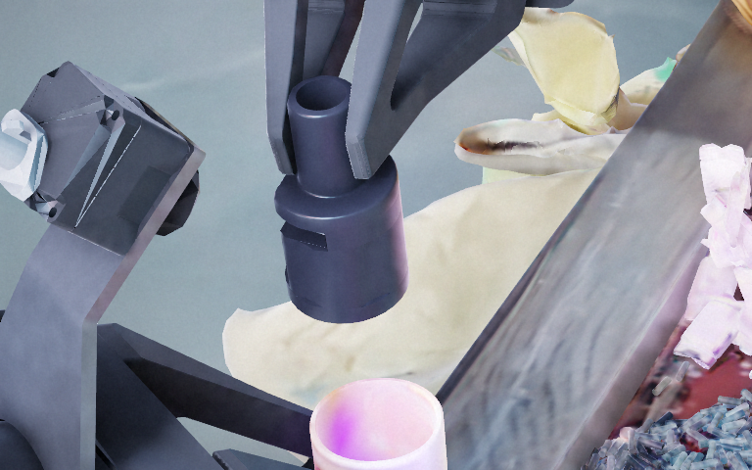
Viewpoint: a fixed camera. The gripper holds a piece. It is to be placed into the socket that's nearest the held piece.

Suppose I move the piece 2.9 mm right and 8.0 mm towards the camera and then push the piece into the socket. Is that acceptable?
No. Tilt the piece's rear end 6° away from the camera, pivoting on its lower end. Then make that move, and push it straight in.
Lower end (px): (348, 283)
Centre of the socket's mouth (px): (376, 419)
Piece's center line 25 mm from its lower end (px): (336, 198)
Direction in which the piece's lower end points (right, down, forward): [0.10, 0.75, 0.66]
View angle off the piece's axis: 47°
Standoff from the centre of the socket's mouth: 33.5 mm
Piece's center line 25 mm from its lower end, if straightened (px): (338, 190)
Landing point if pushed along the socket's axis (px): (361, 398)
